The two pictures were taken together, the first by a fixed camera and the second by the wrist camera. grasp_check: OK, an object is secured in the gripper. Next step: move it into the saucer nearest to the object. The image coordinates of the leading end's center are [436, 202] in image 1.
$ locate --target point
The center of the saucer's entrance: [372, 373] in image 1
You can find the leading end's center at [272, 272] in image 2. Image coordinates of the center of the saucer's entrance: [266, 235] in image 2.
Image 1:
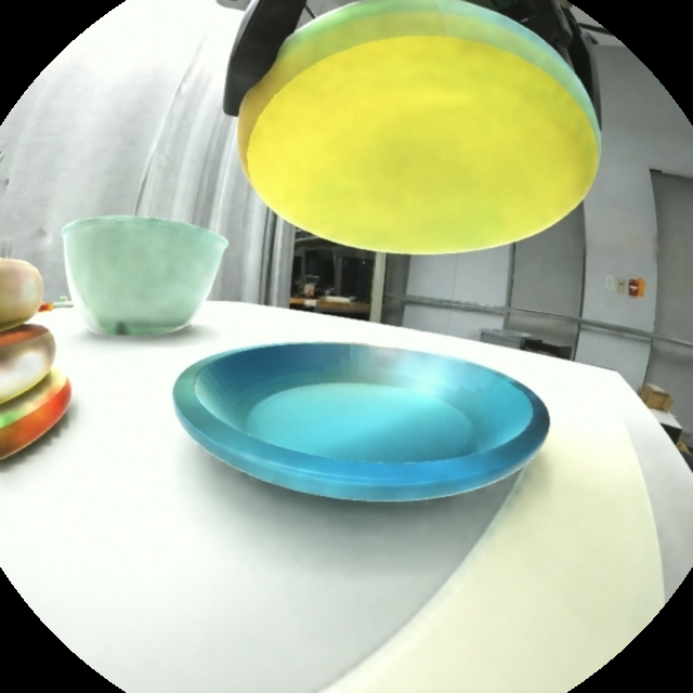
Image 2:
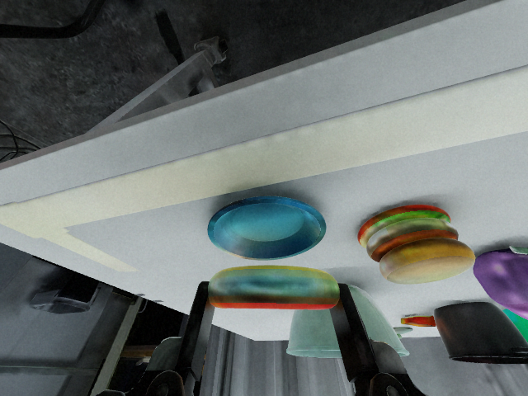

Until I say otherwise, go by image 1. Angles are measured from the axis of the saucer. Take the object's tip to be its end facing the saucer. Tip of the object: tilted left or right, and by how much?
Right by 8°
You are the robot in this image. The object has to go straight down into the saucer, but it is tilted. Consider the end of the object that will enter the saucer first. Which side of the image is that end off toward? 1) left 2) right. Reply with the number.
2
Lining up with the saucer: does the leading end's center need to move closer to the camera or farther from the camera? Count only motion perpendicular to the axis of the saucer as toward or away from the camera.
Farther
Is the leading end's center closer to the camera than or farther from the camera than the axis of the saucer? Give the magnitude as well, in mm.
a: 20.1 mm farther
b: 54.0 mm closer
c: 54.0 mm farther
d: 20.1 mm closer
d
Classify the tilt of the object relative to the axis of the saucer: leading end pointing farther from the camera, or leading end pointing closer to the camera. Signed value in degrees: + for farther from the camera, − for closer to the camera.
-11
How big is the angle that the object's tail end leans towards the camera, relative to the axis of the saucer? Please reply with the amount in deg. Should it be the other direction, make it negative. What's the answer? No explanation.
-11
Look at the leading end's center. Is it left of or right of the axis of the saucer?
Right
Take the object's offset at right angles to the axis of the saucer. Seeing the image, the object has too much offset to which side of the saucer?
The right
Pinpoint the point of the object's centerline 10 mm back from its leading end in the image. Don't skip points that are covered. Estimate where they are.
[429, 163]
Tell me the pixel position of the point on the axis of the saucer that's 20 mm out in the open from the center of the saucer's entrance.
[380, 299]
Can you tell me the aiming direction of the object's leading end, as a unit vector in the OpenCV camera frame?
[0.02, 1.00, -0.05]
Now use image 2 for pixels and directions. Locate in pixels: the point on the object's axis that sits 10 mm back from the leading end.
[272, 290]
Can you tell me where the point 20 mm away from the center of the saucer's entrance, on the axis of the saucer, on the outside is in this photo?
[266, 257]
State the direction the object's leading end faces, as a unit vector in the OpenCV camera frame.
[0.02, -0.87, 0.48]
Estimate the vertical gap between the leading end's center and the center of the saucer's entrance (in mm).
40.0
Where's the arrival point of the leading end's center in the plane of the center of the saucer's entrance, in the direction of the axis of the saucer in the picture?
[271, 220]
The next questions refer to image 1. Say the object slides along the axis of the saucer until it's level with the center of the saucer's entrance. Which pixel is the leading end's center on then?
[415, 404]
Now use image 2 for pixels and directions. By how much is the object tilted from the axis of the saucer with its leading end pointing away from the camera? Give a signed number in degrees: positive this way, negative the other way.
-14
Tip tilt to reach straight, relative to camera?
14° away from the camera.
